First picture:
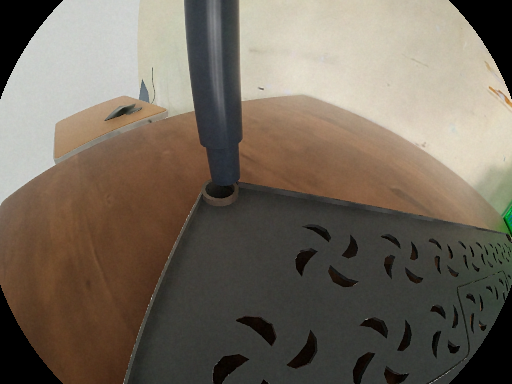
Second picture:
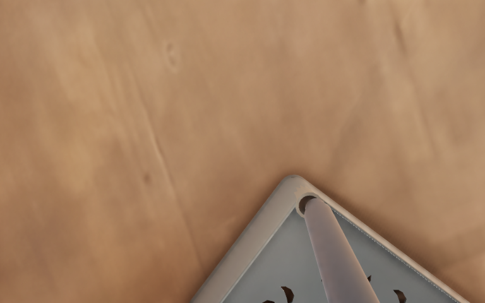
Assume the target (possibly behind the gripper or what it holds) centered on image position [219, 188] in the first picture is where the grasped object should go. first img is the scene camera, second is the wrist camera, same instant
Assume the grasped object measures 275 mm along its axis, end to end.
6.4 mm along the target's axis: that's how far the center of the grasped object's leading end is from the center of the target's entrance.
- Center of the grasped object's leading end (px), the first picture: (225, 175)
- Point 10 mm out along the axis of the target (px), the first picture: (219, 169)
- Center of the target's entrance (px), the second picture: (309, 205)
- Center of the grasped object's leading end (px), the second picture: (315, 208)
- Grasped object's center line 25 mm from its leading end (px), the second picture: (319, 218)
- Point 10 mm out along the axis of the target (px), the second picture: (312, 209)
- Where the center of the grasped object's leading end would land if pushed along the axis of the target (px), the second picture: (313, 206)
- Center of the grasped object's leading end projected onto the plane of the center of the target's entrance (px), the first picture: (225, 187)
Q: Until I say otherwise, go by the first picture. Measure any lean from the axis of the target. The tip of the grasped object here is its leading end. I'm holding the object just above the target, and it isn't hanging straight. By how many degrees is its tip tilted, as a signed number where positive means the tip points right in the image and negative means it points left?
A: 7°
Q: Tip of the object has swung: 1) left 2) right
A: 2
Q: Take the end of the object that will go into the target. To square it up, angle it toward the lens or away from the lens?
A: Toward the lens
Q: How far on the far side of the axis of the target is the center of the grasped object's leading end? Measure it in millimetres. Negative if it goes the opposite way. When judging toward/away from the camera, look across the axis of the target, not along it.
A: 1
